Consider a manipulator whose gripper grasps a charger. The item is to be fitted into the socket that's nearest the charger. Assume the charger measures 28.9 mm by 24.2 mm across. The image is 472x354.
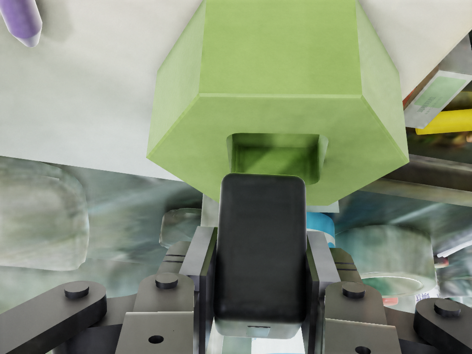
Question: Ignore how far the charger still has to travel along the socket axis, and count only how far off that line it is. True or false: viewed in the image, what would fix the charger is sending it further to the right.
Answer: True
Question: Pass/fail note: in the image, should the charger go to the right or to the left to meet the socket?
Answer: To the right
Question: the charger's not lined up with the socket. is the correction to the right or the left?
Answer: to the right
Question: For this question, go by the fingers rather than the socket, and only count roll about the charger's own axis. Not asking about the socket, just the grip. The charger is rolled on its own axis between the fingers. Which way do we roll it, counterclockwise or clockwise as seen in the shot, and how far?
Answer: Counterclockwise, 1.8°
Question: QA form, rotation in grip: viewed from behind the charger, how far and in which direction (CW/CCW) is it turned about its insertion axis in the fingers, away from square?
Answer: 1.8° CW
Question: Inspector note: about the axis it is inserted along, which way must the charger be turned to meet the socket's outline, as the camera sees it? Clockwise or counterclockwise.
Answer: counterclockwise
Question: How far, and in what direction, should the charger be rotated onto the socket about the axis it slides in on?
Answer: 2.9 degrees counterclockwise
